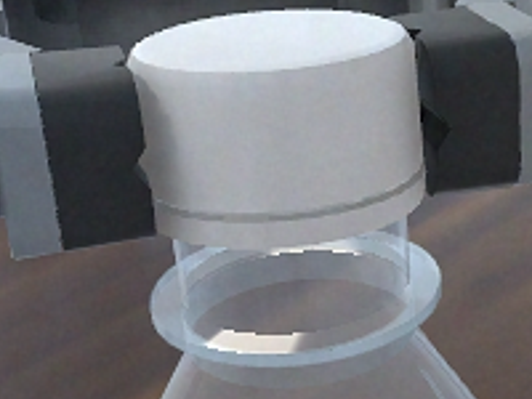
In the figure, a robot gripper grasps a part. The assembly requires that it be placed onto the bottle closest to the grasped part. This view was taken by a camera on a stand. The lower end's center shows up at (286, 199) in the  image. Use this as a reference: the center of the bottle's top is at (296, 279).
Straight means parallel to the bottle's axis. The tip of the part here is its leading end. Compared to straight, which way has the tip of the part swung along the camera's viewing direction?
Toward the camera

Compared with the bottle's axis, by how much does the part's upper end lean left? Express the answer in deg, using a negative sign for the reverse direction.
0

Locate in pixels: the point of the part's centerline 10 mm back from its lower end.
(277, 112)

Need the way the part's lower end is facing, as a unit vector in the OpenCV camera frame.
[0.04, 0.92, 0.39]

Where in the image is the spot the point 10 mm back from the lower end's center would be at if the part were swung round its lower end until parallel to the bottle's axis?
(277, 114)

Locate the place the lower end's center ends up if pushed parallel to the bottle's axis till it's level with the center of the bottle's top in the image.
(294, 278)

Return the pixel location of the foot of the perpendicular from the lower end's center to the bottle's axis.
(287, 200)
